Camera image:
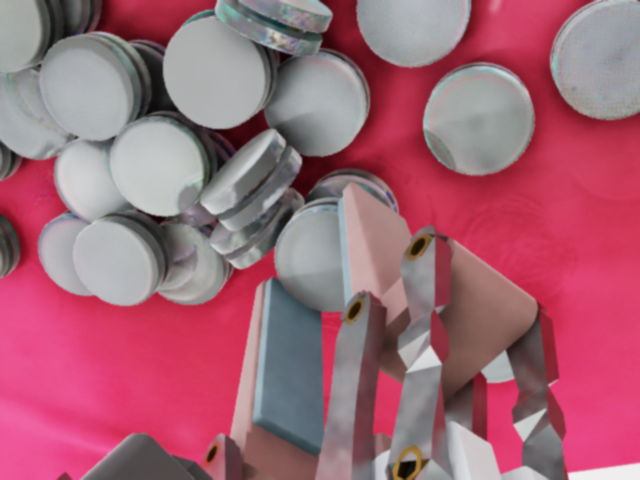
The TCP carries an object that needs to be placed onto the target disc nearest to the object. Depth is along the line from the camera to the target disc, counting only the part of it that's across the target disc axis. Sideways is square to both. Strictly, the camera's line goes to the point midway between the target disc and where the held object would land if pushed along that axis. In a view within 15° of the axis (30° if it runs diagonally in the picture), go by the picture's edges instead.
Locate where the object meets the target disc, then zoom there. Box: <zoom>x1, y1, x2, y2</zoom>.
<zoom>280, 130, 470, 320</zoom>
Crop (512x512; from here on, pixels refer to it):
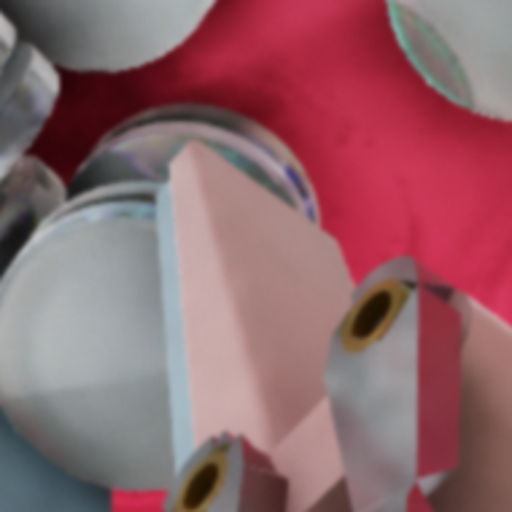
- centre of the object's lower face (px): (148, 316)
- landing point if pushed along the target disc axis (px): (177, 258)
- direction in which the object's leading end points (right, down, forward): [0.18, -0.35, 0.92]
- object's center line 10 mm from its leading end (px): (134, 348)
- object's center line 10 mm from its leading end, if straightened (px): (131, 352)
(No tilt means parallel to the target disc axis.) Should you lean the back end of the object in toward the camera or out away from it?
away
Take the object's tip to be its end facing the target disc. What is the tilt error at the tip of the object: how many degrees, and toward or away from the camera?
3° away from the camera
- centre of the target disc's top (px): (177, 259)
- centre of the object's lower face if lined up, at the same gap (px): (148, 318)
